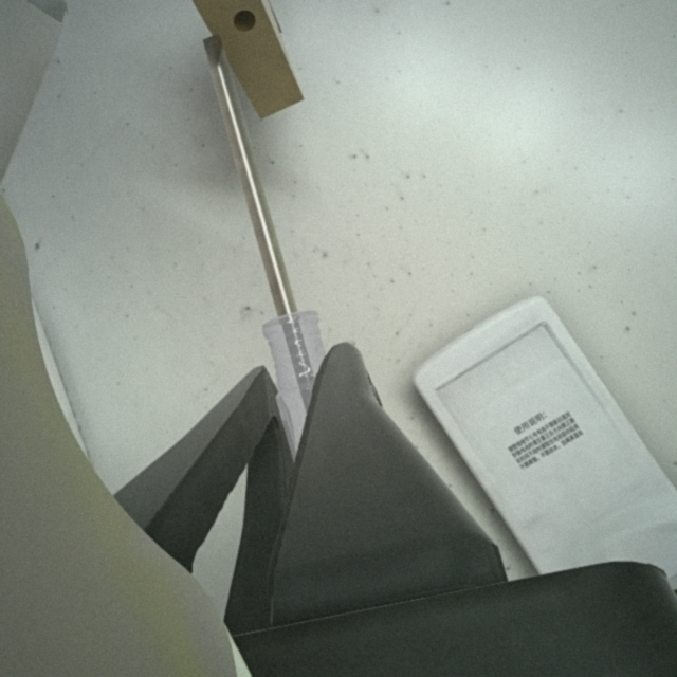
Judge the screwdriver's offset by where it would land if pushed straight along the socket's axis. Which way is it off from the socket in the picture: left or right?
Left

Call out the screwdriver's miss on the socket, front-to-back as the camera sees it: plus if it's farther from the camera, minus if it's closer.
-3 mm

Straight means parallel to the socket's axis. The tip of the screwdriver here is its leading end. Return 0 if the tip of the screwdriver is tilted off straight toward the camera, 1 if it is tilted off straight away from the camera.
0
